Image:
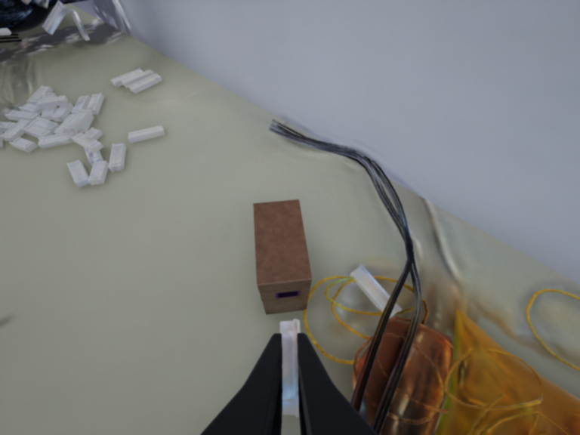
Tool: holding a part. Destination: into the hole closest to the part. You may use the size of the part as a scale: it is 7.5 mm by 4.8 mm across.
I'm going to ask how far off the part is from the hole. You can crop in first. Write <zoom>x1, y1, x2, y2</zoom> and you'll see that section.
<zoom>210, 275, 370, 435</zoom>
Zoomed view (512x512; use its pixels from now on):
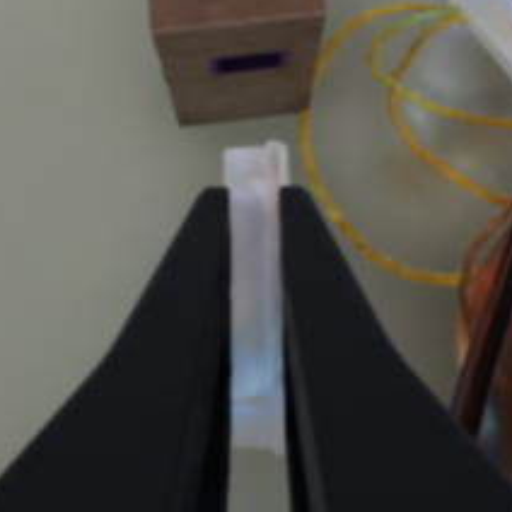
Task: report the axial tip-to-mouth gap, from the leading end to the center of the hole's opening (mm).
11 mm
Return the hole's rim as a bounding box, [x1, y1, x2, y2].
[217, 52, 281, 73]
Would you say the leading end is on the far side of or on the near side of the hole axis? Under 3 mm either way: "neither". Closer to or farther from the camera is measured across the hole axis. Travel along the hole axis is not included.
neither
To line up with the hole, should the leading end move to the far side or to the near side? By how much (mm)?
0 mm
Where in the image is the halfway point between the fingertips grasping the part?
(254, 228)
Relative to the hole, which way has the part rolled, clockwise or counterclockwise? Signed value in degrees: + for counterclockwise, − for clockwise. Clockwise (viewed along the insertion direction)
18
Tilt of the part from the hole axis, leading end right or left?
right
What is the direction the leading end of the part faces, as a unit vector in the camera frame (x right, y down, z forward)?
[-0.02, -0.87, 0.50]
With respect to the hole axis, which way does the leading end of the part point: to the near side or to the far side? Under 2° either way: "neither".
near side
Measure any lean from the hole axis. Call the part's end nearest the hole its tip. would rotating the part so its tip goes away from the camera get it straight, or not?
yes
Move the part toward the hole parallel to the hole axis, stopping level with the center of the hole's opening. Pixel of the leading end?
(246, 63)
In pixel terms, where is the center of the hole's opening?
(249, 62)
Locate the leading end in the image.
(255, 144)
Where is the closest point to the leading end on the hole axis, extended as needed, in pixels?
(258, 143)
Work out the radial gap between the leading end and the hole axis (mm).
0 mm
